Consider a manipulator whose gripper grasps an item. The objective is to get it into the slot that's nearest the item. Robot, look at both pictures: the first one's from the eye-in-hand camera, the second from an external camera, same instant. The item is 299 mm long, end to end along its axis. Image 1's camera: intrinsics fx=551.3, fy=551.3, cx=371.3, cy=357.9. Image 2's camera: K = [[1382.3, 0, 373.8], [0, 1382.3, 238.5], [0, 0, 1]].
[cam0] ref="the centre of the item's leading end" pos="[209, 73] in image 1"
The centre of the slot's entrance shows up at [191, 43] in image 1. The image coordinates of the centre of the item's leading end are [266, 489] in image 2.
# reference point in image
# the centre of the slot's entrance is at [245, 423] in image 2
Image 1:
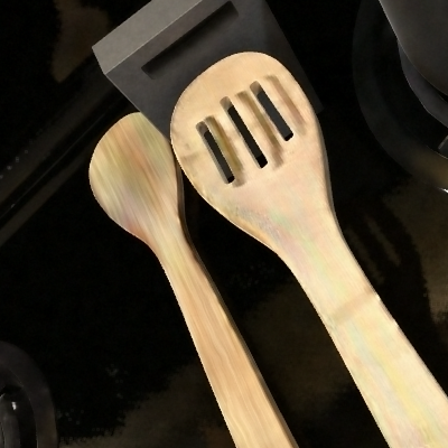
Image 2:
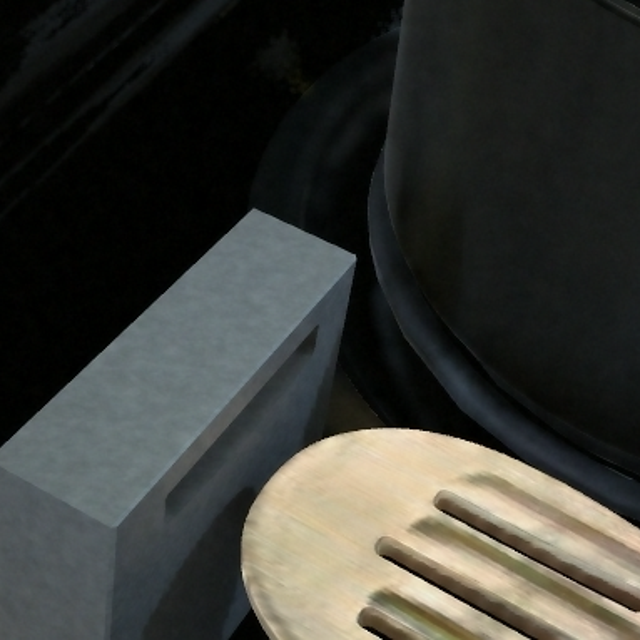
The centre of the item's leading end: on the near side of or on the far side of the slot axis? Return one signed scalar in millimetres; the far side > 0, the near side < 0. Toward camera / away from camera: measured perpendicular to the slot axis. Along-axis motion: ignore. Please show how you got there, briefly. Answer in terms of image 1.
Image 1: leading end at [209, 73], slot at [191, 43]
Image 2: leading end at [266, 489], slot at [245, 423]
Let g be the gap along the axis, d the offset away from image 1's camera, and s the offset to the right in image 1
s ≈ -0.2 mm
In image 1 it looks 12.8 mm out along the axis: 0.51 g + 0.86 d = 12.8
In image 2 it looks 8.1 mm out along the axis: 0.96 g + 0.21 d + 0.21 s = 8.1
Solving: g = 6.0 mm, d = 11.3 mm
Answer: 11.3
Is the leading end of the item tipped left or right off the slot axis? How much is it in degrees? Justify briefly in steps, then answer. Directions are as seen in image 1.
Leading end at [209, 73]
50 mm back along its center line: [250, 141]
If it were straight, that would be at [251, 142]
The difference has a component of 0.5 px left
At about 2.52 px/mm, that's 0.5 / 2.52 = 0.2 mm
Its back end leans asin(0.2 / 50) = 0° that way
Answer: 0 deg
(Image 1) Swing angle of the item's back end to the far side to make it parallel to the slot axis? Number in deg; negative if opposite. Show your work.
Leading end at [209, 73]
50 mm back along its center line: [250, 141]
If it were straight, that would be at [251, 142]
The difference has a component of 1.1 px to the near side
At about 2.12 px/mm, that's 1.1 / 2.12 = 0.5 mm
Its back end leans asin(0.5 / 50) = 1° that way, so its leading end points to the far side
Answer: 1
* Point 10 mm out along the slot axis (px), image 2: [298, 450]
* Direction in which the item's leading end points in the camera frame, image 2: [-0.88, -0.39, 0.28]
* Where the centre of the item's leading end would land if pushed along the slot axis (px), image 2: [235, 473]
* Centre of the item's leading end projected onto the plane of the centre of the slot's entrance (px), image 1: [205, 66]
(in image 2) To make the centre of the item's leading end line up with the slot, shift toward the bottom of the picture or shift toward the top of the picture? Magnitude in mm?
Up, 8.0 mm
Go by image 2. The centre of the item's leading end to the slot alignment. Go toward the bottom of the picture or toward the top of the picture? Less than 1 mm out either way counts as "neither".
Up
